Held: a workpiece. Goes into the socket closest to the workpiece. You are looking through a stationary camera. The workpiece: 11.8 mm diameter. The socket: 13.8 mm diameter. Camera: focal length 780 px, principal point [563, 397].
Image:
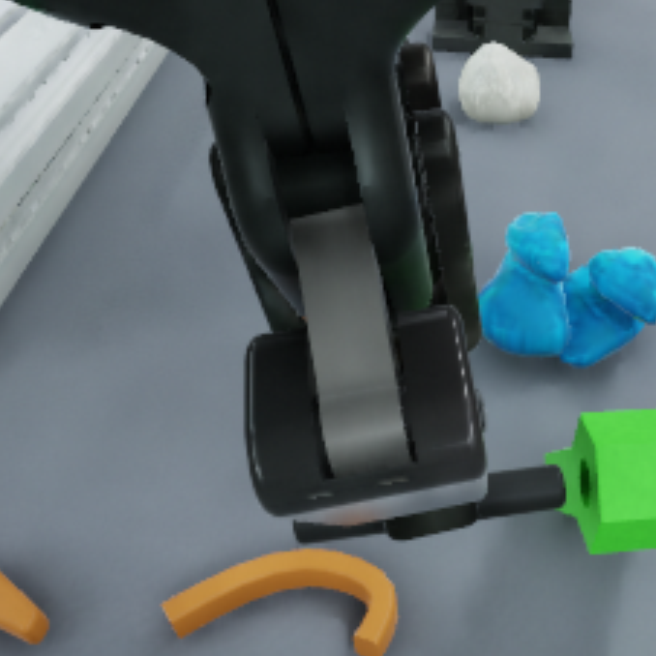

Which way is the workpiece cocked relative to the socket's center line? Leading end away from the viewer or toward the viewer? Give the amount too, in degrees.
1 degree away
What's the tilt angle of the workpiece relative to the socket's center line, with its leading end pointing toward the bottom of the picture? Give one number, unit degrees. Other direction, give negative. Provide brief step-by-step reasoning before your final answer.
Leading end at [562, 485]
50 mm back along its center line: [368, 511]
If it were straight, that would be at [368, 499]
The difference has a component of 12.4 px toward the bottom of the picture
At about 4.0 px/mm, that's 12.4 / 4.0 = 3.1 mm
Its tail end leans asin(3.1 / 50) = 4° that way, so its leading end points toward the top of the picture
=> -4
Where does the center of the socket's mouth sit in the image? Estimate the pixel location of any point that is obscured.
[584, 483]
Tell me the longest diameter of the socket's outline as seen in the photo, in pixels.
51
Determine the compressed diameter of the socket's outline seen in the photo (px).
11
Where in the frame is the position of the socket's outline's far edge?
[579, 483]
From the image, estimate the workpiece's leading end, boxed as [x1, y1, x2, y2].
[557, 463, 567, 507]
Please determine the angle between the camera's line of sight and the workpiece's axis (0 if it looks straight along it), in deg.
79
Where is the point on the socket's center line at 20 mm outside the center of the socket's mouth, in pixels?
[511, 488]
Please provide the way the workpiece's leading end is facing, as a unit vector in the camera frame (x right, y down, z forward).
[0.97, -0.11, 0.20]
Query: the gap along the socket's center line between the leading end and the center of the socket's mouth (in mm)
6.9
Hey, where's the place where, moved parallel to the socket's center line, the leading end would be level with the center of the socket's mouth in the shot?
[588, 483]
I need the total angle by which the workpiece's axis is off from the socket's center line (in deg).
4
